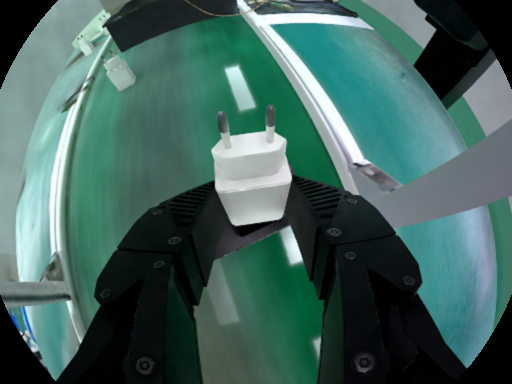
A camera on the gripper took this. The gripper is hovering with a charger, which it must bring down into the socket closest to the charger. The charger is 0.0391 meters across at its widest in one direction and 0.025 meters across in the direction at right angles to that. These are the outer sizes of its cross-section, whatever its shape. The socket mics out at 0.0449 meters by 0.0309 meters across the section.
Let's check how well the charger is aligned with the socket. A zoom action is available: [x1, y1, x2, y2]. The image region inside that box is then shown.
[190, 100, 420, 330]
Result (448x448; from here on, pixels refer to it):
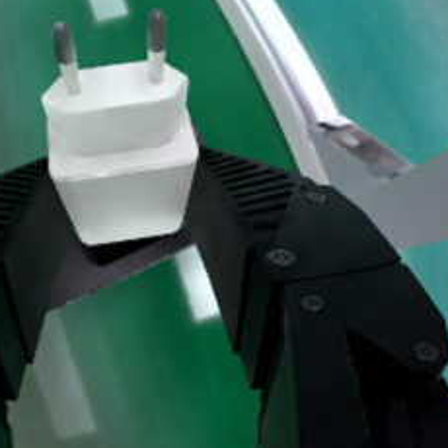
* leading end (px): x=127, y=210
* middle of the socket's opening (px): x=127, y=212
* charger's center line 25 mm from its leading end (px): x=124, y=179
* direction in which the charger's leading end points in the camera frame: [0.04, 0.47, 0.88]
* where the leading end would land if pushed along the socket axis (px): x=127, y=212
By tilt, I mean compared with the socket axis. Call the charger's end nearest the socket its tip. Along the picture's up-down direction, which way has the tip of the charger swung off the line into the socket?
Downward
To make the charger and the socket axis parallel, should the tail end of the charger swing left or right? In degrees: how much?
1° right
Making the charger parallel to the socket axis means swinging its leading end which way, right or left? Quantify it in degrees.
1° left
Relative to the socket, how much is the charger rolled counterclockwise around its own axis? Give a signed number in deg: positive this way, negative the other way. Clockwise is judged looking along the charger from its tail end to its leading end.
-17
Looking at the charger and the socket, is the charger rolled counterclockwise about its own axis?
no
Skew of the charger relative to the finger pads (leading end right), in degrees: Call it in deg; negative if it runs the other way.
0
